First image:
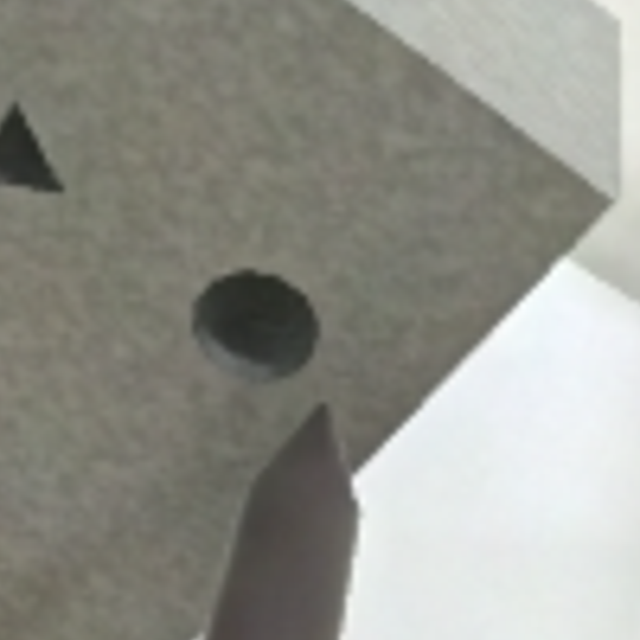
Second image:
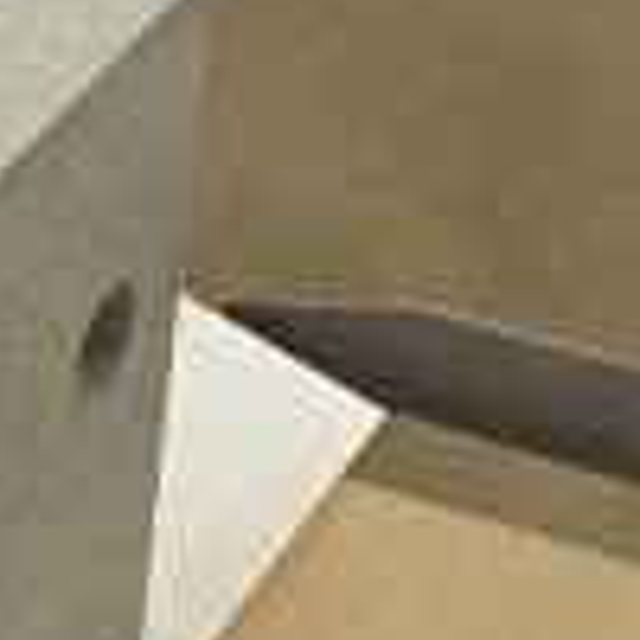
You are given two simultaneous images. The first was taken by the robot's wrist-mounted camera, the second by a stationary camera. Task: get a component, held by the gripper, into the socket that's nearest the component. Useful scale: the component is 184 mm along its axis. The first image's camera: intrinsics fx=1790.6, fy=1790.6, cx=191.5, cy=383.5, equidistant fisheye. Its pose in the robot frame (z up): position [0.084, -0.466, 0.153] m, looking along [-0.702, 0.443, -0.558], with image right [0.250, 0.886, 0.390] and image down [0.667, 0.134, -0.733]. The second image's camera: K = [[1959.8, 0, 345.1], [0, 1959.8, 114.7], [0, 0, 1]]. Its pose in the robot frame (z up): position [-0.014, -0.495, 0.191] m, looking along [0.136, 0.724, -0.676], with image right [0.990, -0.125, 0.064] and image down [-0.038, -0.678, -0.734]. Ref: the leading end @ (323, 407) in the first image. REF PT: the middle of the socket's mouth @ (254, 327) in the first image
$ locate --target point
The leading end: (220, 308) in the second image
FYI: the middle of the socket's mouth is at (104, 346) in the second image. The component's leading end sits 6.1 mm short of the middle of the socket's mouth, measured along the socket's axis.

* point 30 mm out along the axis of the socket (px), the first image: (166, 565)
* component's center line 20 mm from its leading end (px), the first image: (289, 561)
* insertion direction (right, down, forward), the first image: [0.21, -0.52, 0.83]
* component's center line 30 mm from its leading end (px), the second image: (615, 421)
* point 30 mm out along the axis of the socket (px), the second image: (498, 488)
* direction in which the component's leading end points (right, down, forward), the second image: [-0.94, -0.24, 0.26]
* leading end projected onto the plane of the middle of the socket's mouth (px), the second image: (146, 282)
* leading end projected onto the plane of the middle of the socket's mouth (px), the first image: (335, 365)

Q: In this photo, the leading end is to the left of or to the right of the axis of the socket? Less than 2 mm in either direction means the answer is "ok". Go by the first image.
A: right

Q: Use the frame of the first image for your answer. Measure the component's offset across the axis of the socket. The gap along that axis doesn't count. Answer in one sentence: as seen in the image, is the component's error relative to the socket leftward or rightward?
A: Its error is rightward.

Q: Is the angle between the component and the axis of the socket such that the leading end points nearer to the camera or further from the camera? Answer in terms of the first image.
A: further

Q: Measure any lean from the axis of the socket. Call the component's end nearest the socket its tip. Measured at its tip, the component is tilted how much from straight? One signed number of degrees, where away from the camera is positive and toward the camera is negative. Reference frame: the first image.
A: +3°

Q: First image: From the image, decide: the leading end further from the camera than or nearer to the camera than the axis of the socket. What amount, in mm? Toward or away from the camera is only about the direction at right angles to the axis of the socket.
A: further, 1 mm

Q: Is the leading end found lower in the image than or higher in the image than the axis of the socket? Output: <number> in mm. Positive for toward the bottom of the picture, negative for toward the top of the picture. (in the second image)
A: -5

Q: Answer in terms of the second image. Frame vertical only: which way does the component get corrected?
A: Toward the bottom
